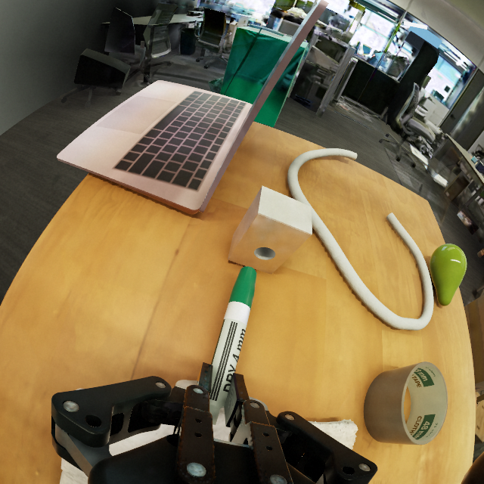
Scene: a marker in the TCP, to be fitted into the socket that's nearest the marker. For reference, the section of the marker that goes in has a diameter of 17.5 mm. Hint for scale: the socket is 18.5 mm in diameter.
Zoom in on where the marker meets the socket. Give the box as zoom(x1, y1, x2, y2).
zoom(160, 210, 300, 350)
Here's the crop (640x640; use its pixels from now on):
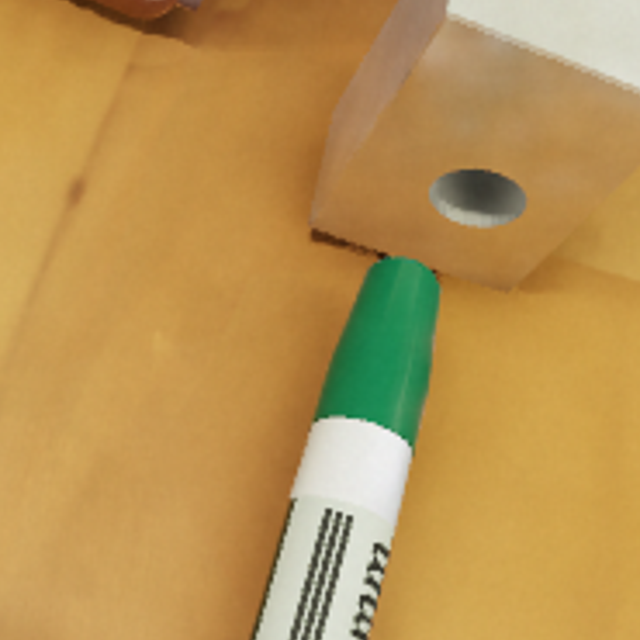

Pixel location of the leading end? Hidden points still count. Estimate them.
[405, 274]

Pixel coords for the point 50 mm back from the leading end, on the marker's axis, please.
[332, 529]

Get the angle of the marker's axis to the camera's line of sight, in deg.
57.8 deg

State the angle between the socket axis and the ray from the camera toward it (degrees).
54.9 deg

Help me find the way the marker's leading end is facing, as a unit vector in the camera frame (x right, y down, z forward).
[0.25, -0.75, 0.62]

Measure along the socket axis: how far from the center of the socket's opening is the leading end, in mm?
17.5 mm

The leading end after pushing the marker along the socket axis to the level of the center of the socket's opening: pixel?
[418, 195]

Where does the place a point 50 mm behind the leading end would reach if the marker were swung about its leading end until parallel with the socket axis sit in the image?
[362, 538]

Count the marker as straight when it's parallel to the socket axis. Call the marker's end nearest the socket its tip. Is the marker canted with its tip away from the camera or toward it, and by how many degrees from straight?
Tip away from the camera, 1.7°

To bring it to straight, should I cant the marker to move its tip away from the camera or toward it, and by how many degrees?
Tip toward the camera, 1.7°

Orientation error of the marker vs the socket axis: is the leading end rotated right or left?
Right

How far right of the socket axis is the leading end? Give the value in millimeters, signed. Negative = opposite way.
-11.2

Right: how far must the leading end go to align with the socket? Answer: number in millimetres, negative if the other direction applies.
11.2

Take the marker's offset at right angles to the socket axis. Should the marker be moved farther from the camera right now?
No

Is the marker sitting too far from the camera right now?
Yes

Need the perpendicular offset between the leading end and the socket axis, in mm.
11.3 mm
